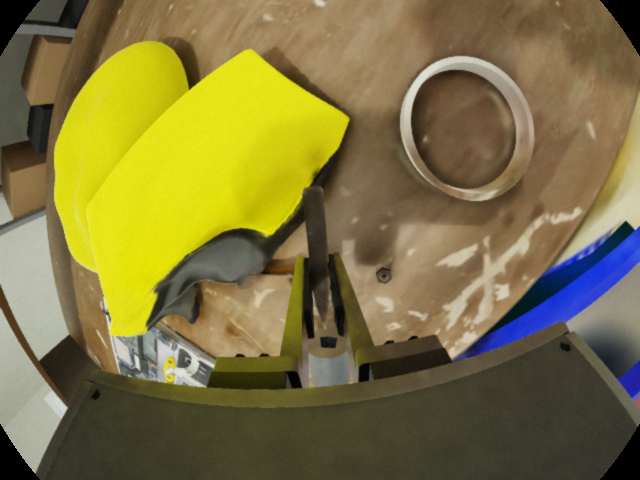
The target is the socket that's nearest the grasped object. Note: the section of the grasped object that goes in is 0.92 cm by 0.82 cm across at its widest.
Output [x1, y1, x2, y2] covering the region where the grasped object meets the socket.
[270, 260, 370, 360]
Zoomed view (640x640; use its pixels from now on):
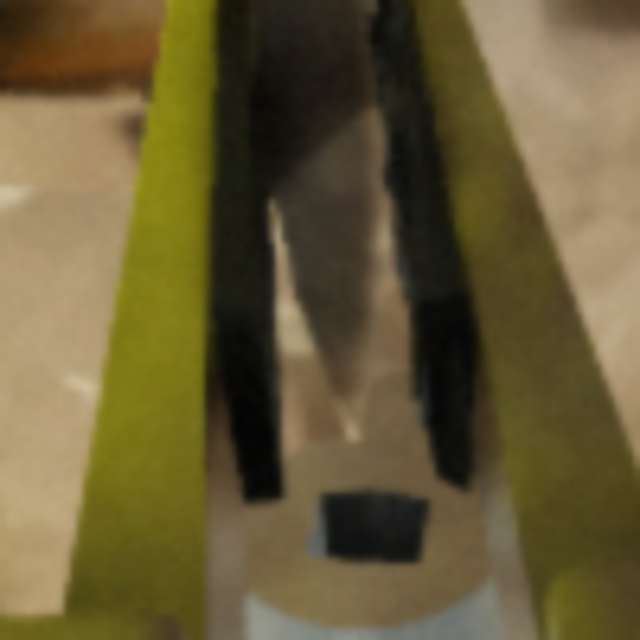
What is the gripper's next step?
Swing the grasped object's tail end 16 degrees away from the camera, pivoting on its leading end. Roll it 12 degrees clockwise, as seen from its tail end. Shift the grasped object 2 mm away from the camera. Then push it straight in.
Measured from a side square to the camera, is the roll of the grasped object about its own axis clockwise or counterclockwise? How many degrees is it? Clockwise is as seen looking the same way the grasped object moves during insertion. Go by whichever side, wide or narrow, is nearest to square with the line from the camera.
Unclear from this view: probably between 10 degrees clockwise and 20 degrees counterclockwise. I'd look again from closer, or from another side.
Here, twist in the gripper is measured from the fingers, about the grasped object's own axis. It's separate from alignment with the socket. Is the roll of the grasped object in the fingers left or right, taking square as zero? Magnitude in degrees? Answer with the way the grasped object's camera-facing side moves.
Can't tell exactly from this view: somewhere between 9 degrees left and 21 degrees right. I'd look again from closer, or from another side.
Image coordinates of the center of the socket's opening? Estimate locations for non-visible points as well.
[368, 525]
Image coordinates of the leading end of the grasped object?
[351, 410]
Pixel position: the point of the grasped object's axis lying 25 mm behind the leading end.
[338, 274]
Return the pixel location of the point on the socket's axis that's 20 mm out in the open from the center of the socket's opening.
[357, 401]
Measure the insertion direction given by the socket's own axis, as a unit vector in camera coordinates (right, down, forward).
[0.08, 0.93, 0.35]
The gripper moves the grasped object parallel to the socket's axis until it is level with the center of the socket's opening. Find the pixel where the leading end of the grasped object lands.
[364, 535]
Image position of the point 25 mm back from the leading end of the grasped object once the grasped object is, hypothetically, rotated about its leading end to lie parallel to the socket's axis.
[334, 230]
